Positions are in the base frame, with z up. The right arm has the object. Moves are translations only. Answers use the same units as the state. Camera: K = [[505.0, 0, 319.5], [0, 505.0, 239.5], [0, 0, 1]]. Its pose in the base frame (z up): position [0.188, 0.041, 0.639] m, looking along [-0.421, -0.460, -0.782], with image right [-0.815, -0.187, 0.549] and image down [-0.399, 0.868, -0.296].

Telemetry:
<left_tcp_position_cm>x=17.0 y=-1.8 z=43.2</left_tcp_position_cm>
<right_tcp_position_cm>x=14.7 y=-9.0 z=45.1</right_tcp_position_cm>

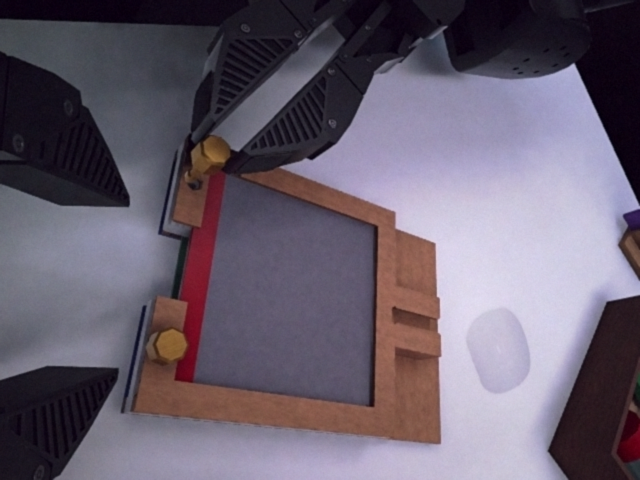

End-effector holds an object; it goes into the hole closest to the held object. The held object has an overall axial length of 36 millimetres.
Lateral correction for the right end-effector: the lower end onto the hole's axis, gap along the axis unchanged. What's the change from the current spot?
x=-0.5 y=-0.4 z=0.0
